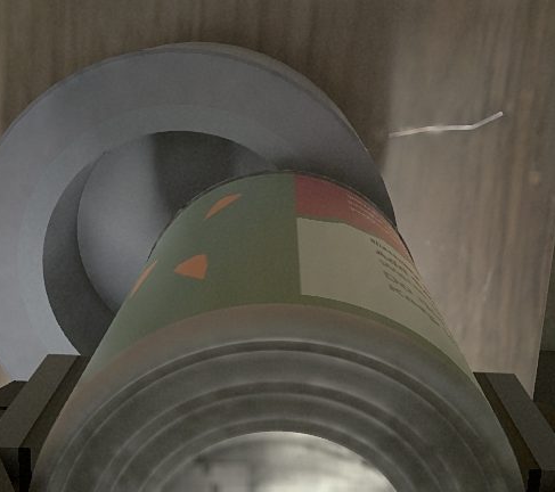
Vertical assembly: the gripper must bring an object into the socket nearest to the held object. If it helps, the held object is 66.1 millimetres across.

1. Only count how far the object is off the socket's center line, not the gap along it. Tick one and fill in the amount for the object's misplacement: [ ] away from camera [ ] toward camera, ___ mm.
Away from camera, 2.7 mm
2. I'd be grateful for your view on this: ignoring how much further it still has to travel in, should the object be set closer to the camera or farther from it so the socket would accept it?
closer
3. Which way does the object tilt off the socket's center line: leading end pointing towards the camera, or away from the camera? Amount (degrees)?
0°
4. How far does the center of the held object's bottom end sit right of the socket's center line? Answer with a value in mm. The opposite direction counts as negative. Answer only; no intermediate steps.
+24.4
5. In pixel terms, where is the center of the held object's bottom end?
(280, 306)
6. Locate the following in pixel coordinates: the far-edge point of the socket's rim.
(160, 397)
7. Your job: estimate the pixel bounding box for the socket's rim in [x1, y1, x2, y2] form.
[42, 131, 322, 399]
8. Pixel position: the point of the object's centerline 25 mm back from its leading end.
(279, 344)
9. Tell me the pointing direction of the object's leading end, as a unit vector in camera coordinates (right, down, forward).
[0.00, -0.25, 0.97]
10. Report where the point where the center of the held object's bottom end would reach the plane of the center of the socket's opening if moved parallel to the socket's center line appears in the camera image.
(280, 300)
